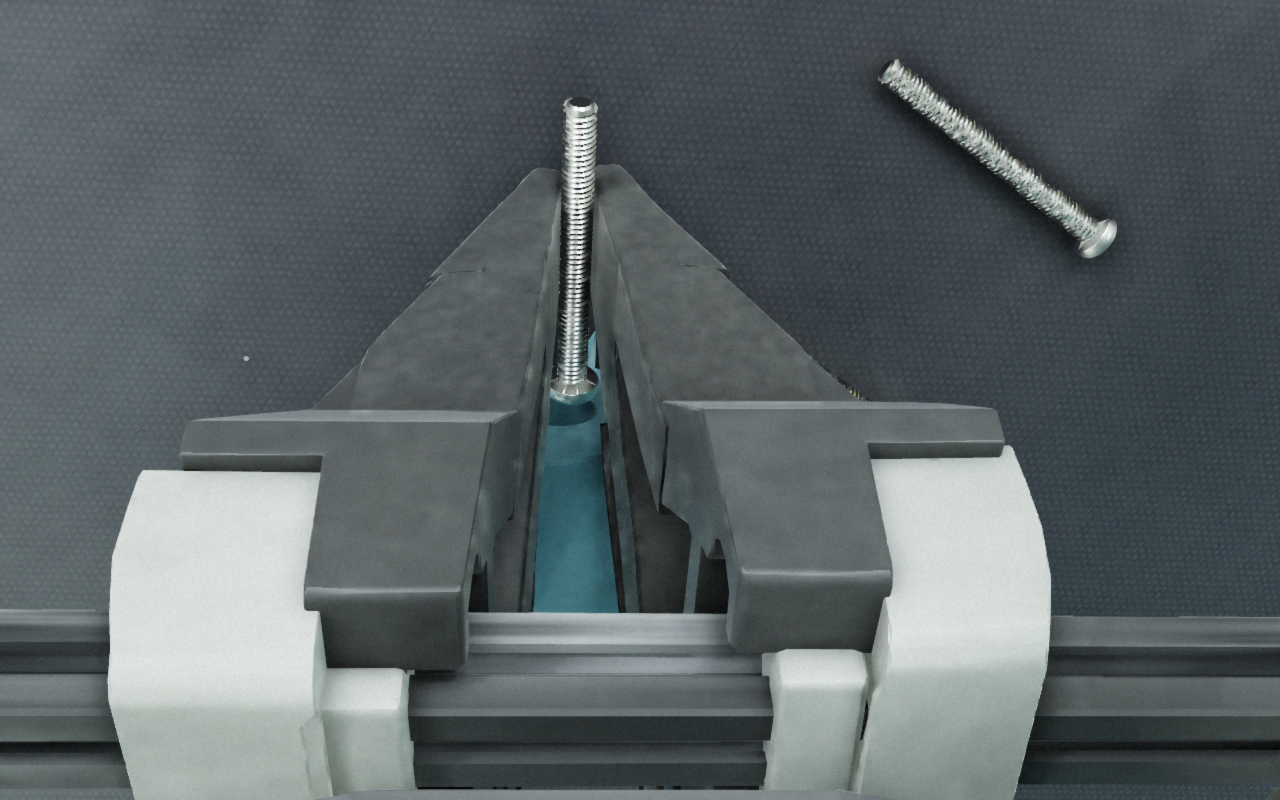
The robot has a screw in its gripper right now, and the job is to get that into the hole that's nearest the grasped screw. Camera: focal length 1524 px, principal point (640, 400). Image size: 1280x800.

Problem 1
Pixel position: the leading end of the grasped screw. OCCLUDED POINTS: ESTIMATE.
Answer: (571, 394)
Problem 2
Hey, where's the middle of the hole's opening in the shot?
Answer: (559, 409)
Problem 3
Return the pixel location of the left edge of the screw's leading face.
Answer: (544, 393)
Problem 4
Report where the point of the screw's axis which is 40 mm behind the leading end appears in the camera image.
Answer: (580, 122)
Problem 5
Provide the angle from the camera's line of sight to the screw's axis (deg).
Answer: 51°
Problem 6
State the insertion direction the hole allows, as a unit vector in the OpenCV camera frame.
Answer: [-0.05, 0.91, 0.42]
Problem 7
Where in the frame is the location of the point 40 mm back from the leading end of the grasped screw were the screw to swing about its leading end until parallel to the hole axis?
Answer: (580, 91)
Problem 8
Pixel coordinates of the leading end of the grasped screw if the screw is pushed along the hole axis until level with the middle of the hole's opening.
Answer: (570, 410)
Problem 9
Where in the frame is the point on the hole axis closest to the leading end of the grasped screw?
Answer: (559, 393)
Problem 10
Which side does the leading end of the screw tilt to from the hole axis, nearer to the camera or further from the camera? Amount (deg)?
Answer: Further, 14°
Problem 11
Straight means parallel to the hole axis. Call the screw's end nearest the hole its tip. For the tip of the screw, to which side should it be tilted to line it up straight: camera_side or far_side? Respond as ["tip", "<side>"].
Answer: ["tip", "camera_side"]
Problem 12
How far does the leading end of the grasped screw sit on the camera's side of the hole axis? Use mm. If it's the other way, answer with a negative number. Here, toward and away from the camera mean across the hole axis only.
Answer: 0.3
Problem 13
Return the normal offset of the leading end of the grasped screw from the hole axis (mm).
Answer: 1.6 mm
